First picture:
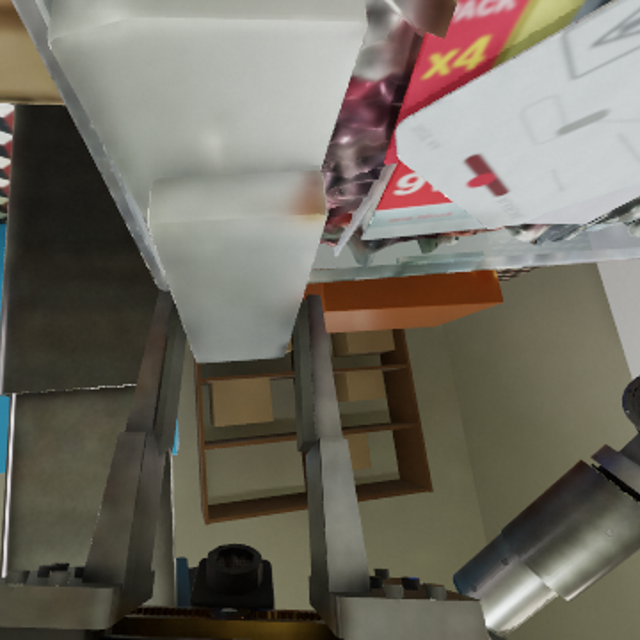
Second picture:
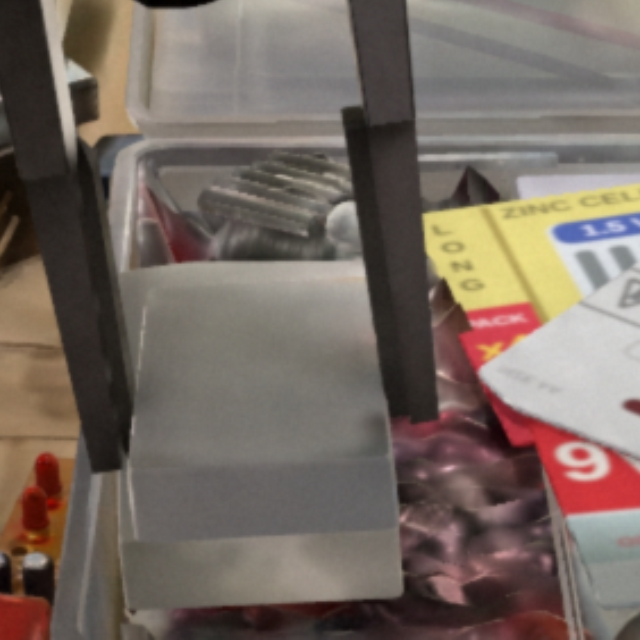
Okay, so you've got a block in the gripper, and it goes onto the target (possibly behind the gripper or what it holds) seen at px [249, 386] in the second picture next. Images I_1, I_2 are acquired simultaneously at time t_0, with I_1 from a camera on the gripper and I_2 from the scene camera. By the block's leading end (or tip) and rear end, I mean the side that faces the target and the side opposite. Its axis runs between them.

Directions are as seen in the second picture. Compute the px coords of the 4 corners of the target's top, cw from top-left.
[114, 263], [369, 251], [404, 529], [110, 543]
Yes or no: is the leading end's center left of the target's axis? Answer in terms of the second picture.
No
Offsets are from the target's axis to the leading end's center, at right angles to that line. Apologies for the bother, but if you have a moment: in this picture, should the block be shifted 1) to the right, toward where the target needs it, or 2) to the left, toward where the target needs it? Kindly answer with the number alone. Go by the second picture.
2
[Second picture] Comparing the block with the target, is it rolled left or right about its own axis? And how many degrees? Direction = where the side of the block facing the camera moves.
1° left
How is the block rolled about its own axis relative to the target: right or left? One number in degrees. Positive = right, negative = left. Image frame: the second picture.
-1
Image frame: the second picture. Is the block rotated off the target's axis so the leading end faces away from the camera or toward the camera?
Toward
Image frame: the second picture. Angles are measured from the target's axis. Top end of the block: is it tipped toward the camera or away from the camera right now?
away
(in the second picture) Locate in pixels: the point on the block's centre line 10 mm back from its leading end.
[262, 366]
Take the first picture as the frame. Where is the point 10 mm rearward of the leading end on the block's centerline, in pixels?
[241, 312]
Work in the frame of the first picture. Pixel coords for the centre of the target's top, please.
[225, 200]
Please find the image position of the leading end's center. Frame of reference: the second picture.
[266, 432]
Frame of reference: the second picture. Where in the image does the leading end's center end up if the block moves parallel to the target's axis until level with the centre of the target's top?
[268, 489]
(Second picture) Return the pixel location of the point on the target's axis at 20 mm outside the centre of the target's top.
[244, 271]
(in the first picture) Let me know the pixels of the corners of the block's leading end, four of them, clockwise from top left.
[147, 178], [325, 170], [284, 333], [196, 338]
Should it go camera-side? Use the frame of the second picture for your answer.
No.
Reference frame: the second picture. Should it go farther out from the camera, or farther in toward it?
Farther out from the camera, 30.1 mm.
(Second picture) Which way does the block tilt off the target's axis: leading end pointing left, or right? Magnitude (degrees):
1° right
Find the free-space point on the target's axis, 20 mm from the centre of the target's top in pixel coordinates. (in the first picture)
[231, 283]
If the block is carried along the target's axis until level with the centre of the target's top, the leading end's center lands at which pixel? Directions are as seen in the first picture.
[236, 252]
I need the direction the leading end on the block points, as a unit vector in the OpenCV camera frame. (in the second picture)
[0.05, 0.96, 0.26]
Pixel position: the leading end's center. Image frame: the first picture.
[239, 282]
